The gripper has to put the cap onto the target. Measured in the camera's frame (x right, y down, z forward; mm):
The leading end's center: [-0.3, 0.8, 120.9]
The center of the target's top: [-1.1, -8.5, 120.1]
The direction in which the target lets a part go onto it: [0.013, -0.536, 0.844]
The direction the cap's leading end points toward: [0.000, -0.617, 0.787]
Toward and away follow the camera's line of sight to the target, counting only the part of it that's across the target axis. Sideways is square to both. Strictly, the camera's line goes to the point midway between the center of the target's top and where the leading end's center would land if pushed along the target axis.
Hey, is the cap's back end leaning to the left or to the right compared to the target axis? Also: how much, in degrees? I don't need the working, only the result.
right, 1°
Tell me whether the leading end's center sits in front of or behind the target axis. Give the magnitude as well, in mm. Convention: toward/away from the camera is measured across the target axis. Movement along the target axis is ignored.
behind, 8.2 mm
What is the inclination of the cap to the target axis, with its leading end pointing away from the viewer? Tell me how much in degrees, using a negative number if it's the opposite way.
-6
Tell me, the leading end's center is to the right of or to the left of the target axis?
right
